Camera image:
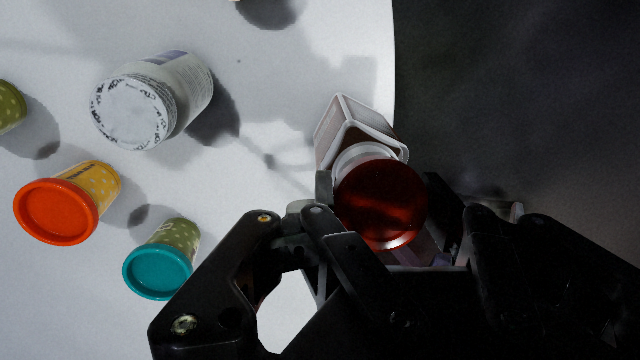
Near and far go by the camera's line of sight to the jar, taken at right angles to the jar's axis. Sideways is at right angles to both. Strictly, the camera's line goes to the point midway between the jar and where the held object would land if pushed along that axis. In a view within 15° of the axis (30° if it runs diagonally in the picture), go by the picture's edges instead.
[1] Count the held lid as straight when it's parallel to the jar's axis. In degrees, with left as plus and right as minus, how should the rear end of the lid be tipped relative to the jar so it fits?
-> +6°
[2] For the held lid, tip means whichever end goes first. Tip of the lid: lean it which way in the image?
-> Right
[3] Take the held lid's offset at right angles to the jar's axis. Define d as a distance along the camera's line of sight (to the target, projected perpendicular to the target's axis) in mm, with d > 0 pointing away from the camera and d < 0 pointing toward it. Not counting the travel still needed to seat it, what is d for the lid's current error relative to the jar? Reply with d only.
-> 2.2
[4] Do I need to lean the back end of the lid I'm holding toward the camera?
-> No.
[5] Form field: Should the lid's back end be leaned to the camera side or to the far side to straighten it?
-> The back end should be leaned 14° to the far side.
